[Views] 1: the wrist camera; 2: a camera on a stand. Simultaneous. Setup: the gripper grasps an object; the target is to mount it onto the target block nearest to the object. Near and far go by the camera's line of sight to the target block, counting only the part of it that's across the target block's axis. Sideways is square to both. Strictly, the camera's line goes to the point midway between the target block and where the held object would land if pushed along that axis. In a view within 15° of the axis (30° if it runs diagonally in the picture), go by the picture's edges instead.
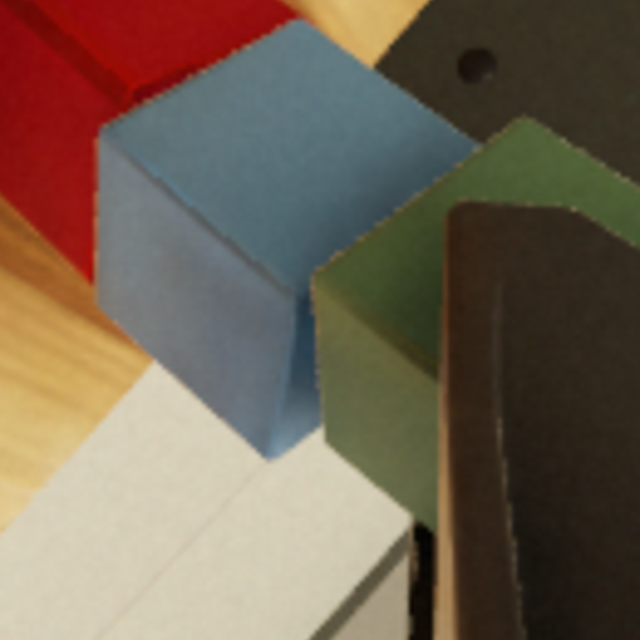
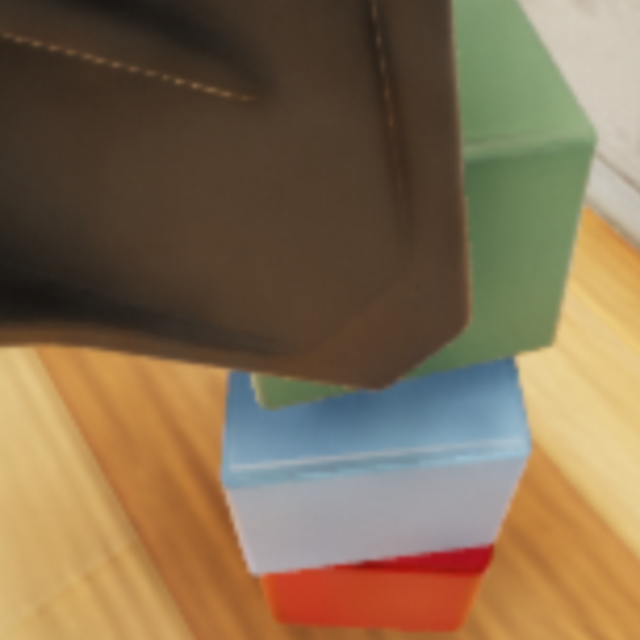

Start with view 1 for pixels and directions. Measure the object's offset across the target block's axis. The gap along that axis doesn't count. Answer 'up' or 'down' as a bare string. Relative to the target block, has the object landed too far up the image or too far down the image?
up

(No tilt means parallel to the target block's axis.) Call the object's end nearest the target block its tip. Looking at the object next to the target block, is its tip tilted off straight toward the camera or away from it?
Its tip is tilted off away from the camera.

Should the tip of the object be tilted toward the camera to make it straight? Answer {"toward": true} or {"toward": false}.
{"toward": true}

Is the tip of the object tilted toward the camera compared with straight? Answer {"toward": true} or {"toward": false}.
{"toward": false}

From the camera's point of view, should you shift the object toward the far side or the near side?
The far side

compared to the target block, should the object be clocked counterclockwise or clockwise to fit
clockwise
